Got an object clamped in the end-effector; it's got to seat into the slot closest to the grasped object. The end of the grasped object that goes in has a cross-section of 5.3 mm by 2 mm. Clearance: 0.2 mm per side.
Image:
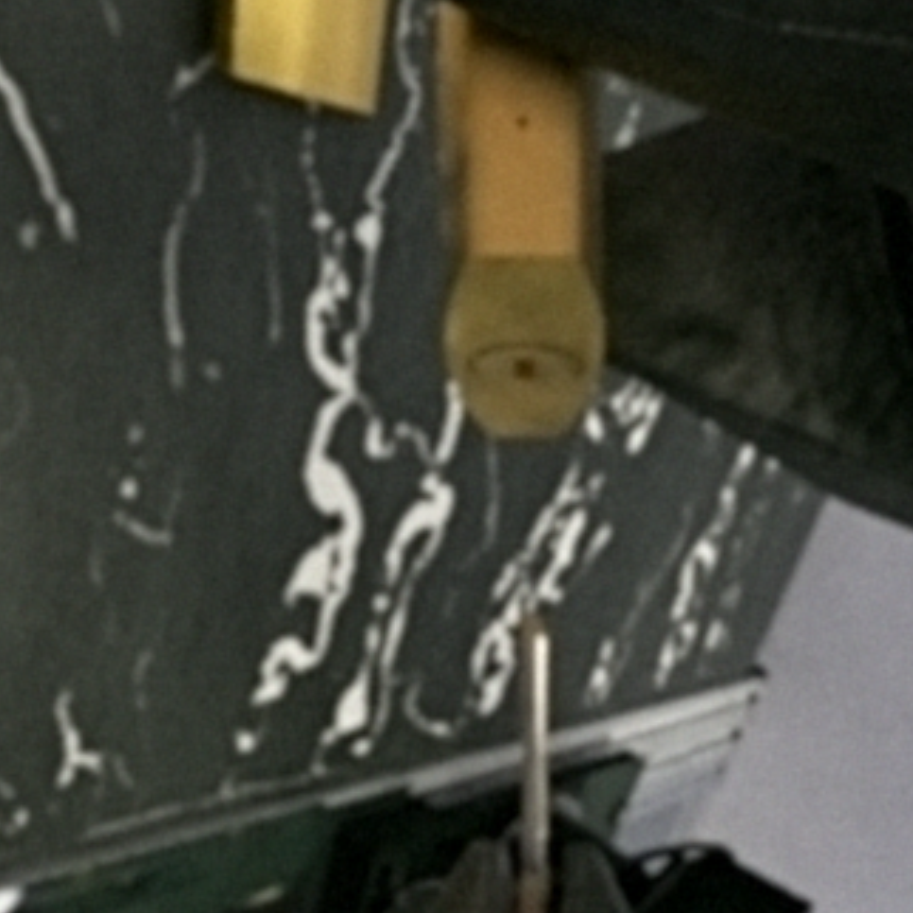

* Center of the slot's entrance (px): (524, 369)
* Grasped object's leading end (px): (532, 617)
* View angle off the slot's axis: 71°
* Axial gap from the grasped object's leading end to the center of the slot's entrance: 26 mm
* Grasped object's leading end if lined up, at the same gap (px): (528, 625)
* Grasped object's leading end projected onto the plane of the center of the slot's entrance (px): (529, 344)
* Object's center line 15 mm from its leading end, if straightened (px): (534, 770)

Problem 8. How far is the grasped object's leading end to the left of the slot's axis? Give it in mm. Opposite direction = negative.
0

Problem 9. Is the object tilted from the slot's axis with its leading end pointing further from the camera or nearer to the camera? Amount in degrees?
5° nearer

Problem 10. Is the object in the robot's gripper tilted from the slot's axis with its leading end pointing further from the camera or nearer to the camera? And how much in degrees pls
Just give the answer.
5° nearer

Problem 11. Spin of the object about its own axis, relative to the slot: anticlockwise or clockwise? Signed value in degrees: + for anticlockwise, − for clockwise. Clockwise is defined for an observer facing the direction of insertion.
4

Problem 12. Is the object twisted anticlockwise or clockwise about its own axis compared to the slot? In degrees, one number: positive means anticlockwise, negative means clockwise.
4

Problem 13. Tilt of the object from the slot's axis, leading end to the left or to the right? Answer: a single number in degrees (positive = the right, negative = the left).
1

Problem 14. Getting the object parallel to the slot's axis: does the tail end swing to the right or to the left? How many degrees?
1° right

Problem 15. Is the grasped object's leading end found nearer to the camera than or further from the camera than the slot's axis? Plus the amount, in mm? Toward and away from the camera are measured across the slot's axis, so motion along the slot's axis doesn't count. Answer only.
7 mm nearer

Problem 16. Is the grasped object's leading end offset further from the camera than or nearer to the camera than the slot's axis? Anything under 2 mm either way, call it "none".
Nearer
